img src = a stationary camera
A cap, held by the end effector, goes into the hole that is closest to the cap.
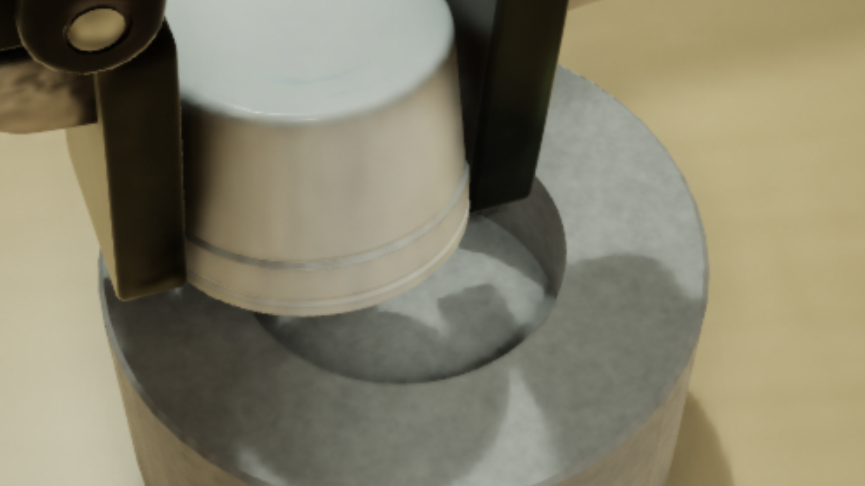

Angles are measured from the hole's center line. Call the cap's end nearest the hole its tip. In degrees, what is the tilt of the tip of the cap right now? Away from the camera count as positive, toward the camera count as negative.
-10°
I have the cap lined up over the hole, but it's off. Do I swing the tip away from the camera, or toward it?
Away from the camera.
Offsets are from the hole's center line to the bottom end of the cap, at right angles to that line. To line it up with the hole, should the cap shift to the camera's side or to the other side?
the other side
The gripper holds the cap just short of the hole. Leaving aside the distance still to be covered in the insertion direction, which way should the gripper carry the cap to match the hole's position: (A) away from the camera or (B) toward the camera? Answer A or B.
A
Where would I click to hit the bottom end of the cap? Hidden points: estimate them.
x=309, y=207
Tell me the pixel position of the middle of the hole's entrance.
x=398, y=245
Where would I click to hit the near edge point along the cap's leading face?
x=311, y=318
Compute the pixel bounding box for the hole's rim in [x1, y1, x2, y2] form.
[234, 121, 565, 383]
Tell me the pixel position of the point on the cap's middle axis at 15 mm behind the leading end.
x=303, y=92
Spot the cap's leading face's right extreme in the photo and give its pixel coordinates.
x=468, y=201
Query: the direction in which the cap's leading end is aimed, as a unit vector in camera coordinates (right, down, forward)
[0.07, 0.75, 0.66]
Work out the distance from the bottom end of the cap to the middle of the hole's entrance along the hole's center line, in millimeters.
10.4 mm
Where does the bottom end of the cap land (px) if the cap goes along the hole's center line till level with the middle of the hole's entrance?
x=314, y=267
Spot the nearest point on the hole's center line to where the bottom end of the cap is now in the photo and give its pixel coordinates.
x=398, y=184
